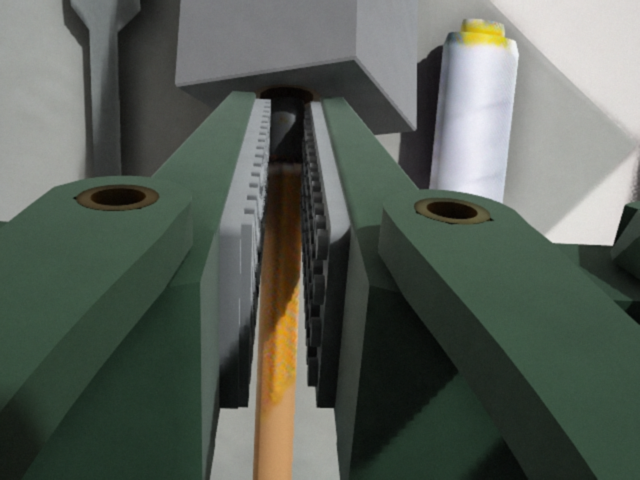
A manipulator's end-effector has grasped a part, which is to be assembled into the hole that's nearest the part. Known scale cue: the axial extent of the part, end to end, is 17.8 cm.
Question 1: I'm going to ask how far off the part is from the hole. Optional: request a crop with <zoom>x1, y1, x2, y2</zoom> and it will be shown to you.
<zoom>210, 30, 390, 210</zoom>
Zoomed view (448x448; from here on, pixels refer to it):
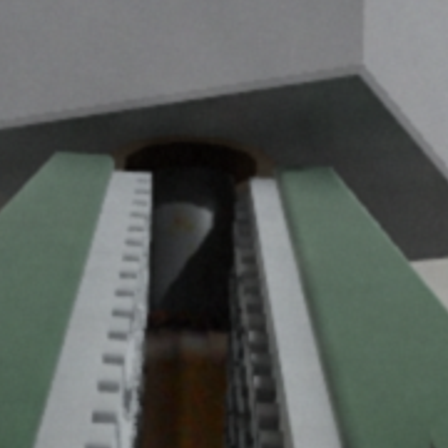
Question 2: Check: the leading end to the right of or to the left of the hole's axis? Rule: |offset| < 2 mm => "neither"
neither
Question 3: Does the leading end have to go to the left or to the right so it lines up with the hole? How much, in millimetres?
0.2 mm left
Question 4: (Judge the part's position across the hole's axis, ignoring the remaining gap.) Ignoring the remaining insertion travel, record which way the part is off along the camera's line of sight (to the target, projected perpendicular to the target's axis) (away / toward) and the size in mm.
Toward, 1.7 mm
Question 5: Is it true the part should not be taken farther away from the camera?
No
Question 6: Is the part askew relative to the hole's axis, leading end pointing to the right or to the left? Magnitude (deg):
0°
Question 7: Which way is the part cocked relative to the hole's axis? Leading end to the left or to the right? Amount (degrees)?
0°
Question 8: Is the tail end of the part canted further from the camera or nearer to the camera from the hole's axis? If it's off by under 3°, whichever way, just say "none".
further
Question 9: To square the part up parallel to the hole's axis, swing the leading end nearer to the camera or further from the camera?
further
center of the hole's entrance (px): [191, 166]
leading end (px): [193, 174]
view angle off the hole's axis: 69°
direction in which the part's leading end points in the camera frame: [0.04, -1.00, -0.02]
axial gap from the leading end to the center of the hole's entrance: 1.3 mm
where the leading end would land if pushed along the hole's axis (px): [193, 158]
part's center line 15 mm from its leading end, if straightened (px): [185, 352]
